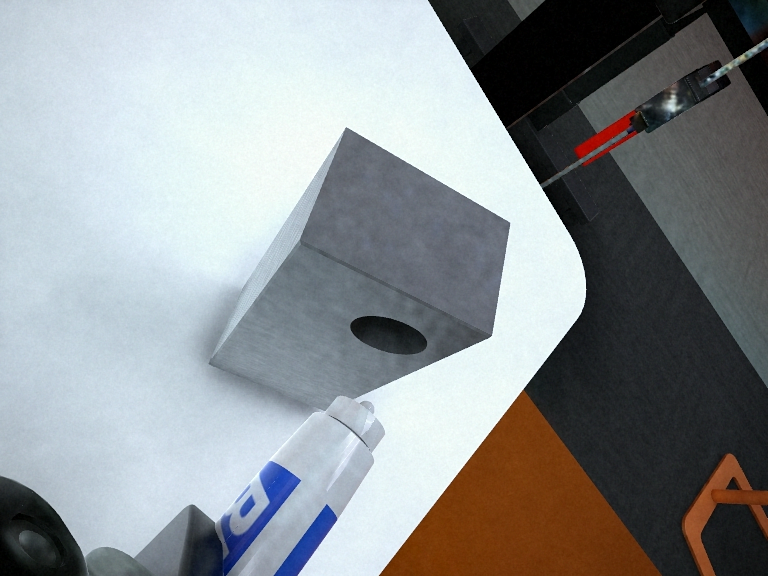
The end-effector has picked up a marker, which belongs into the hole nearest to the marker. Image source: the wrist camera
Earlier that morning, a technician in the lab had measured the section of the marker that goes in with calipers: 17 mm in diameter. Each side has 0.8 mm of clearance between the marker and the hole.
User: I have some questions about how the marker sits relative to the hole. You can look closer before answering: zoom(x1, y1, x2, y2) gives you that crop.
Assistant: zoom(130, 166, 540, 576)
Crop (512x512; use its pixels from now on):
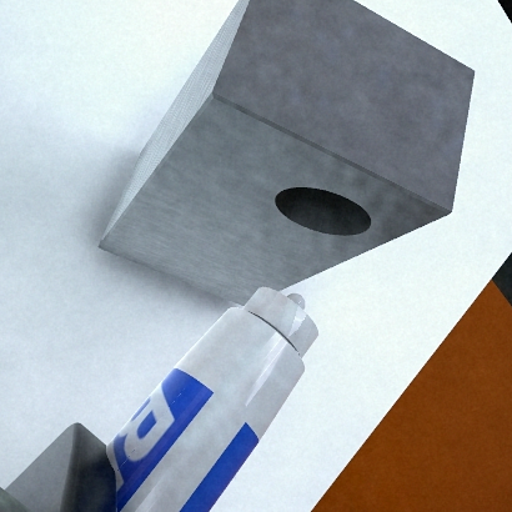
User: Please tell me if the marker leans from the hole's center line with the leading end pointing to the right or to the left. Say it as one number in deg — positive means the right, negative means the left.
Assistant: +22
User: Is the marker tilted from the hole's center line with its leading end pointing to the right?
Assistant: yes
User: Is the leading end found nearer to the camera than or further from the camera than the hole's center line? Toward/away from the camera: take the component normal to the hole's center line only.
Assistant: nearer
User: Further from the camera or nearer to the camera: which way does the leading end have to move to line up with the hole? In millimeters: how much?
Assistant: further, 4.2 mm
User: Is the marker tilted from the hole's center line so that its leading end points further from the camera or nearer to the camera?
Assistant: further
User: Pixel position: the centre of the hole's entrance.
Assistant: (322, 212)
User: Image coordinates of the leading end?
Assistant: (301, 295)
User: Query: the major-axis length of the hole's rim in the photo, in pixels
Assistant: 99 px
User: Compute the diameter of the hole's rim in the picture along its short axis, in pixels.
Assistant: 41 px
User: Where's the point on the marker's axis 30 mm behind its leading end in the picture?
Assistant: (179, 452)
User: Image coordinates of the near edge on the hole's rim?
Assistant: (328, 191)
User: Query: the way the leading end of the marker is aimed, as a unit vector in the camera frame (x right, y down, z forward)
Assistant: [0.58, -0.64, 0.50]
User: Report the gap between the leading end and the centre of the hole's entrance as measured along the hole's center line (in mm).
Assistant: 17.8 mm
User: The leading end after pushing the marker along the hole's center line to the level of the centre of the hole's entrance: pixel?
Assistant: (326, 203)
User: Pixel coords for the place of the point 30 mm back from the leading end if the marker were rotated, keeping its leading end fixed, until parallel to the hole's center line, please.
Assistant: (247, 490)
